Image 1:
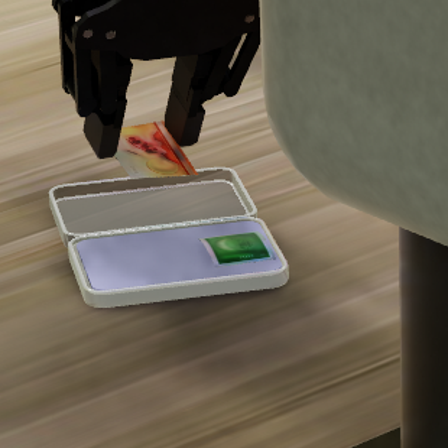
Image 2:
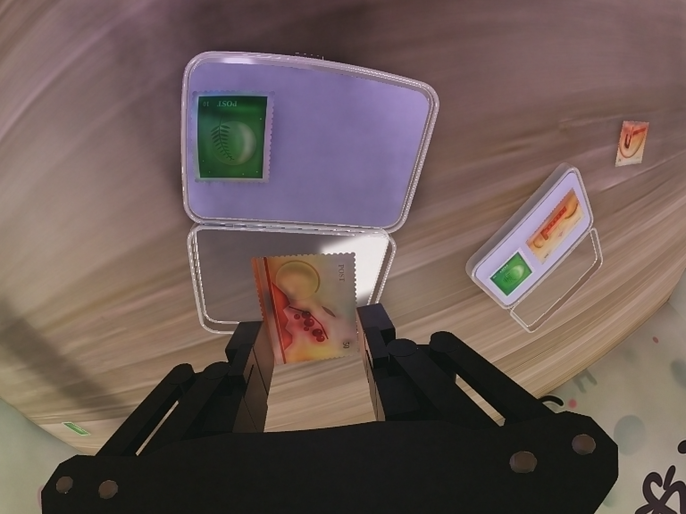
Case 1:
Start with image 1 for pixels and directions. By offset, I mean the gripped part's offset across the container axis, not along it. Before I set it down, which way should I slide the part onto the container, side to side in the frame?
Right
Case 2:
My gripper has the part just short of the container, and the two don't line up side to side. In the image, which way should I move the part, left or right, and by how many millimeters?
Right, 5.1 mm
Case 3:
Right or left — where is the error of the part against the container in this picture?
Left
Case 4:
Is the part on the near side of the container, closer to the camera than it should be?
No
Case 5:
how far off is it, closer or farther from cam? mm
farther, 12.9 mm
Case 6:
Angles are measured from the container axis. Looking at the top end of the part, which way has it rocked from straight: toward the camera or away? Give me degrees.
Toward the camera, 10°
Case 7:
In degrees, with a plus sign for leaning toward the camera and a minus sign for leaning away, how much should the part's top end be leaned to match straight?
-10°
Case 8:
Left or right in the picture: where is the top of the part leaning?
Right
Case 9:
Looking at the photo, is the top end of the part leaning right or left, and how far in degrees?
Right, 9°
